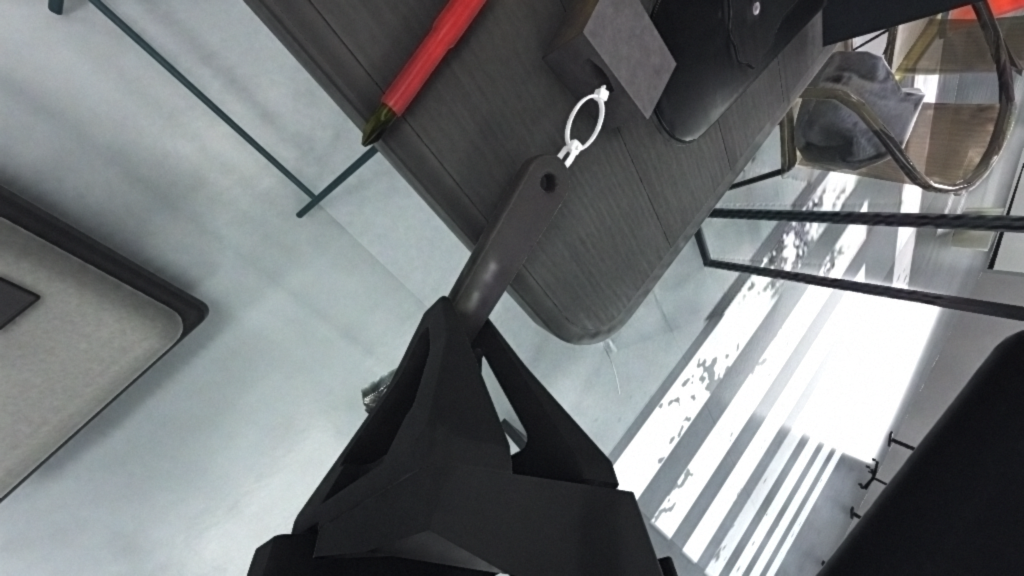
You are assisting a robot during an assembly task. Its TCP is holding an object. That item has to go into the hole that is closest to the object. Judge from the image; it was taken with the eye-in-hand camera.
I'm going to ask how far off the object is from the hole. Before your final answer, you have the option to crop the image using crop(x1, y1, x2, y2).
crop(500, 20, 690, 210)
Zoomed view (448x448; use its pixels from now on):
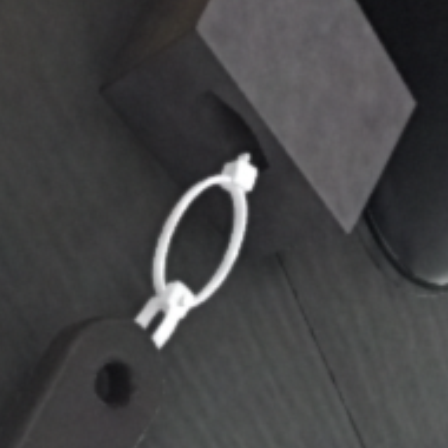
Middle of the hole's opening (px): (233, 133)
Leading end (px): (248, 159)
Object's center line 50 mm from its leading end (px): (102, 407)
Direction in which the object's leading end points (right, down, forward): [0.51, -0.86, -0.05]
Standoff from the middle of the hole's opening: 3 mm
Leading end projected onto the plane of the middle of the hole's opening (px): (256, 145)
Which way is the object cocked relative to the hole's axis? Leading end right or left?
Right
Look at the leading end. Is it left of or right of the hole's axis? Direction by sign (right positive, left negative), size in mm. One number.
5
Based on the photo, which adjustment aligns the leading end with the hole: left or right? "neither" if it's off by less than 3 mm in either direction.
Left
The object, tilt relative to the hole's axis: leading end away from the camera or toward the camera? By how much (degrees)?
Toward, 5 deg
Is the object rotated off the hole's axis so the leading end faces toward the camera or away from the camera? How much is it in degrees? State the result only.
Toward, 5 deg
